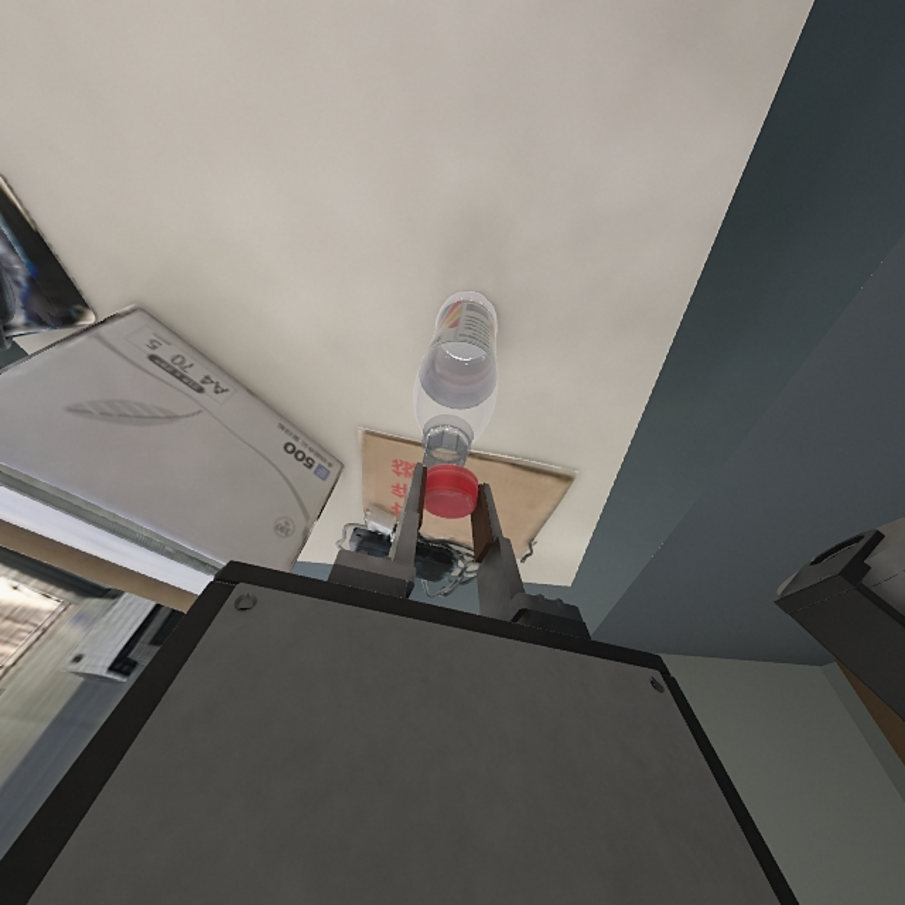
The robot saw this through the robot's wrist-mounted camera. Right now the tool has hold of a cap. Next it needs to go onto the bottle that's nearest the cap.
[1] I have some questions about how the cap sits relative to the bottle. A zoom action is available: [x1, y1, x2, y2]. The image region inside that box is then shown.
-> [370, 390, 520, 540]
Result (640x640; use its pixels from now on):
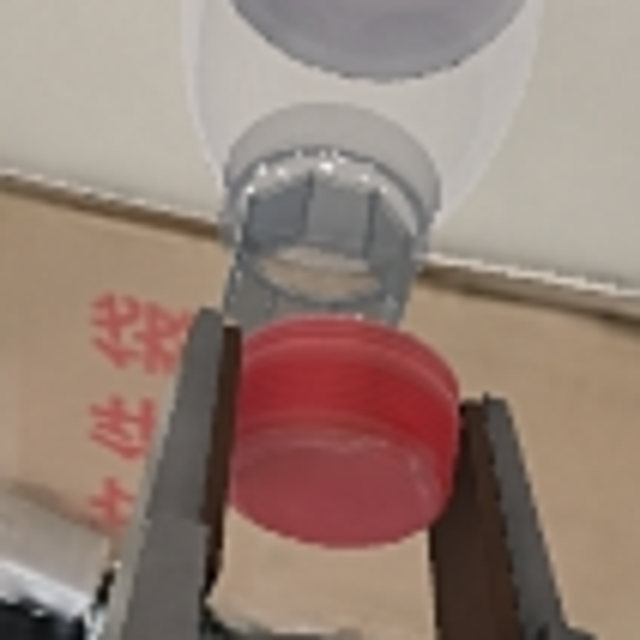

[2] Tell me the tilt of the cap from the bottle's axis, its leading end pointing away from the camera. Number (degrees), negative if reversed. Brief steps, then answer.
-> Leading end at (344,383)
10 mm back along its center line: (335,444)
If it were straight, that would be at (337,439)
The difference has a component of 5.6 px away from the camera
At about 4.74 px/mm, that's 5.6 / 4.74 = 1.2 mm
Its rear end leans asin(1.2 / 10) = 7° that way, so its leading end points toward the camera
Answer: -7

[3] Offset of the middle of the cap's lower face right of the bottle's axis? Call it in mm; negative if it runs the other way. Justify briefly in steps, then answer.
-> Leading end at (344,383), bottle at (312,307)
Gap along the axis ≈ 11.2 mm
Pushed straight on, it lands at (352,324)
Its miss has a component of 42.1 px right
Scale that way ≈ 7.01 px/mm
Offset = 42.1 / 7.01 = 6.0 mm
Answer: 6.0
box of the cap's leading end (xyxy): [230, 311, 459, 445]
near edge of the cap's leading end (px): (356,314)
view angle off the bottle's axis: 46°
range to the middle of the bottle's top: 19.3 cm
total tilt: 7°
